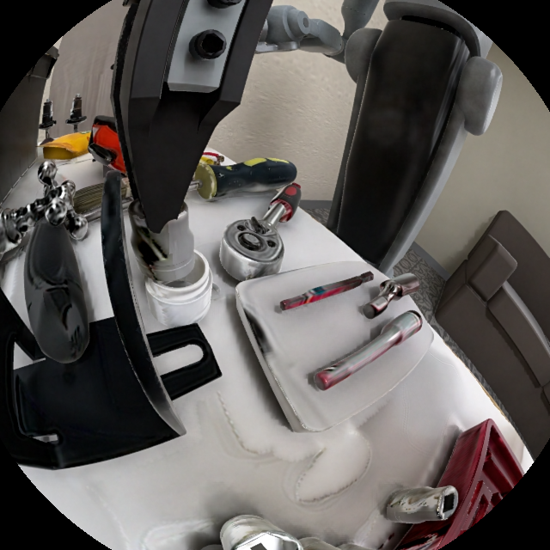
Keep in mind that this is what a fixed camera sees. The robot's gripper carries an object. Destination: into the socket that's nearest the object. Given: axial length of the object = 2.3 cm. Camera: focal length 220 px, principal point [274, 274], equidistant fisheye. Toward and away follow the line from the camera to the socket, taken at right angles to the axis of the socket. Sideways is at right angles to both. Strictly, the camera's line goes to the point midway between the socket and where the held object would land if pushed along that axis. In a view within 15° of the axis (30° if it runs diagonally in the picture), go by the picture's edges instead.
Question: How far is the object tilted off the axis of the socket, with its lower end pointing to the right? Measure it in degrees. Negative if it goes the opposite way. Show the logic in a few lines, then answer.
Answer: Lower end at [165, 262]
10 mm back along its center line: [163, 239]
If it were straight, that would be at [165, 239]
The difference has a component of 2.0 px to the left
At about 3.04 px/mm, that's 2.0 / 3.04 = 0.7 mm
Its rear end leans asin(0.7 / 10) = 4° that way, so its lower end points to the right
Answer: +4

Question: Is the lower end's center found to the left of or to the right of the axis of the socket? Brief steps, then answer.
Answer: Lower end at [165, 262], socket at [177, 265]
Gap along the axis ≈ 2.7 mm
Pushed straight in, it lands at [165, 268]
Its miss has a component of 11.8 px to the left
Scale that way ≈ 2.71 px/mm
Offset = 11.8 / 2.71 = 4.4 mm
Answer: left

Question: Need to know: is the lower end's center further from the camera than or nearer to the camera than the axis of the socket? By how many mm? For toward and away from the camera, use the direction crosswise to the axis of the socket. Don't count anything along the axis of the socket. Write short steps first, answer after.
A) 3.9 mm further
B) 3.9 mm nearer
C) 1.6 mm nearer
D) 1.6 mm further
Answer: Lower end at [165, 262], socket at [177, 265]
Gap along the axis ≈ 2.7 mm
Pushed straight in, it lands at [165, 268]
Its miss has a component of 3.0 px nearer to the camera
Scale that way ≈ 1.89 px/mm
Offset = 3.0 / 1.89 = 1.6 mm
Answer: C
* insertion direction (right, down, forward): [-0.31, 0.72, 0.63]
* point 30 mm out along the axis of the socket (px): [183, 187]
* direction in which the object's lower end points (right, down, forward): [-0.25, 0.70, 0.67]
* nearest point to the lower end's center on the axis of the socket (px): [177, 259]
